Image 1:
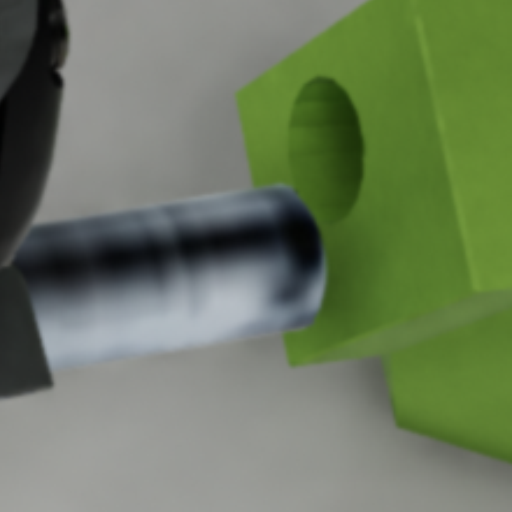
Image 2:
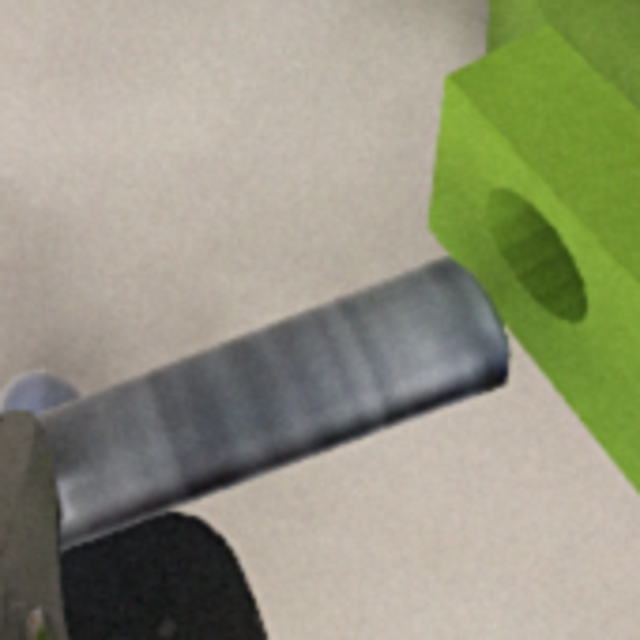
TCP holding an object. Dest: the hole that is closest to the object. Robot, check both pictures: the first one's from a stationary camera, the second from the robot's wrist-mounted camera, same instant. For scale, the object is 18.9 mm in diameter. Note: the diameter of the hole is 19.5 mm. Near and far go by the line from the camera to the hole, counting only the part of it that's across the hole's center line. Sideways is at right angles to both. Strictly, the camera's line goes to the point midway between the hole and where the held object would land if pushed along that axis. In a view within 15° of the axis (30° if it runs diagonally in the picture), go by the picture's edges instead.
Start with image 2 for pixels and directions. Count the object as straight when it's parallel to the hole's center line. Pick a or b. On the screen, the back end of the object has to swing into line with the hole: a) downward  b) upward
a

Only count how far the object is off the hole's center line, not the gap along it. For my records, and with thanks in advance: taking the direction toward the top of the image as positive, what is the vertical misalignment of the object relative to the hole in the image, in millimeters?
-3.7 mm

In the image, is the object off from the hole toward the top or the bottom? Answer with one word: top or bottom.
bottom

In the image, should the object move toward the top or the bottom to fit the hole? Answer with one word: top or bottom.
top

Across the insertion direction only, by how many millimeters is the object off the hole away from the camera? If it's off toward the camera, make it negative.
+13.0 mm

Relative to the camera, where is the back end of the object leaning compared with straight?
Away from the camera

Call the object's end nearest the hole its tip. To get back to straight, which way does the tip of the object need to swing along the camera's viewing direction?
Away from the camera
